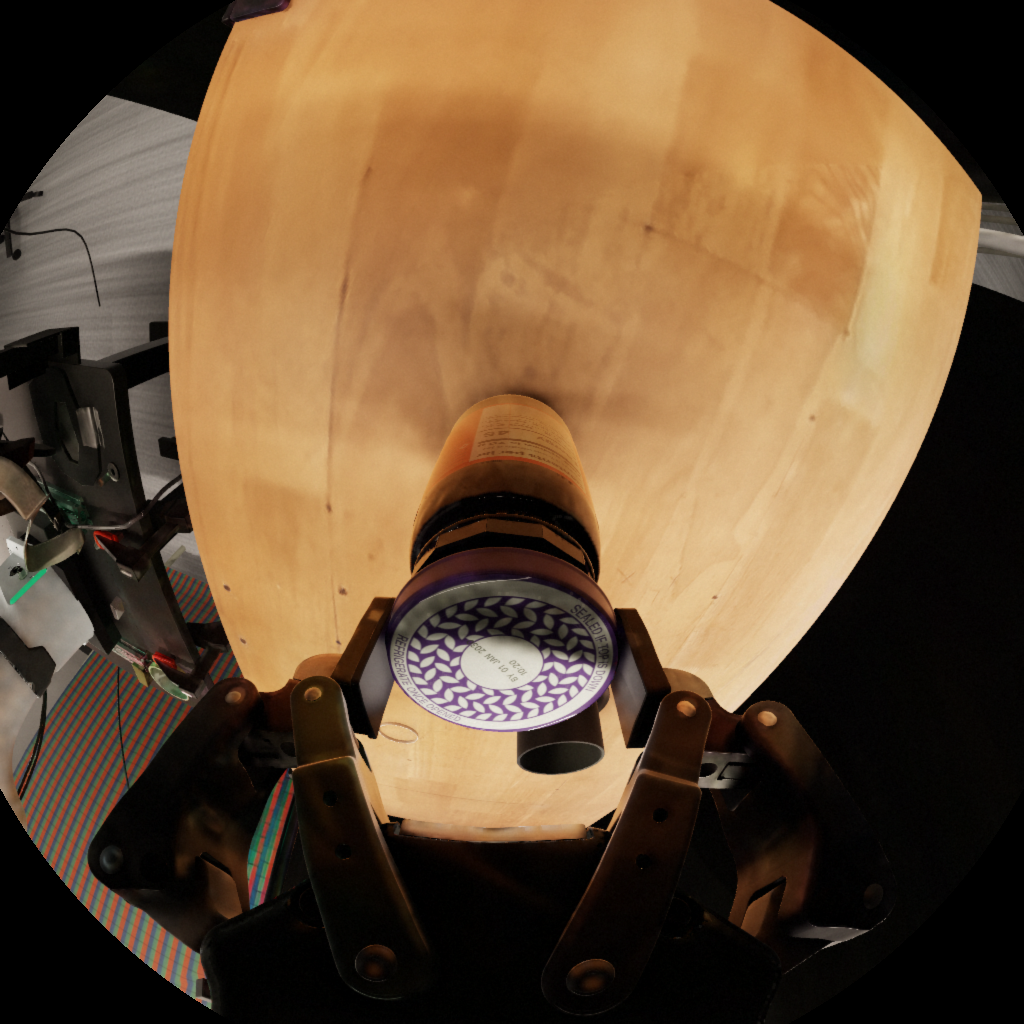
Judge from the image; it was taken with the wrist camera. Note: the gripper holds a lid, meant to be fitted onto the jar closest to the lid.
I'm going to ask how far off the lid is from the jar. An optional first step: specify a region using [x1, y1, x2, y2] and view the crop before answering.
[280, 380, 640, 740]
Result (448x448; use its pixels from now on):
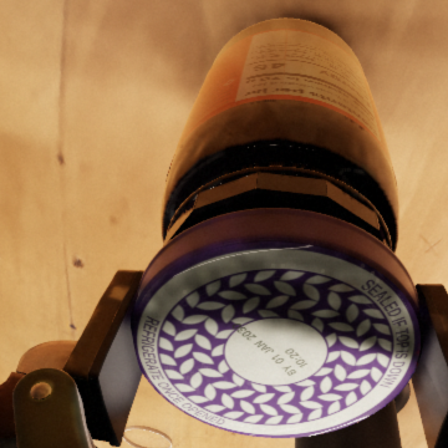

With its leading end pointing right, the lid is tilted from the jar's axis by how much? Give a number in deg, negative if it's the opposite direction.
-1

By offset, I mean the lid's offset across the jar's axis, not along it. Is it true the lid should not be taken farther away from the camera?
Yes

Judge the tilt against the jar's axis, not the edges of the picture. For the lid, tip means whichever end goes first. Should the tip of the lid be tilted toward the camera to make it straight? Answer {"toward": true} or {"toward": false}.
{"toward": true}

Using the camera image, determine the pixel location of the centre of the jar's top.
[276, 286]

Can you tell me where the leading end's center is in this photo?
[276, 328]

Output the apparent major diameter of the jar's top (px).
234 px

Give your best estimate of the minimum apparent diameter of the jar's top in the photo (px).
166 px

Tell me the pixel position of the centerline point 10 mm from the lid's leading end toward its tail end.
[275, 359]

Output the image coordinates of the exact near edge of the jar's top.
[281, 188]

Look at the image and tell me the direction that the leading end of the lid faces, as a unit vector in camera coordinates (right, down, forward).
[0.01, -0.43, 0.90]

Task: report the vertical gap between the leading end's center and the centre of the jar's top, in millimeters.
13 mm

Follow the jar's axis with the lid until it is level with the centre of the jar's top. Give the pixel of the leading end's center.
[278, 289]

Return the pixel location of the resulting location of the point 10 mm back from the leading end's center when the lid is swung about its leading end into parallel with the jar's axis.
[275, 362]

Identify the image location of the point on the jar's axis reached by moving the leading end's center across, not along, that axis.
[274, 325]
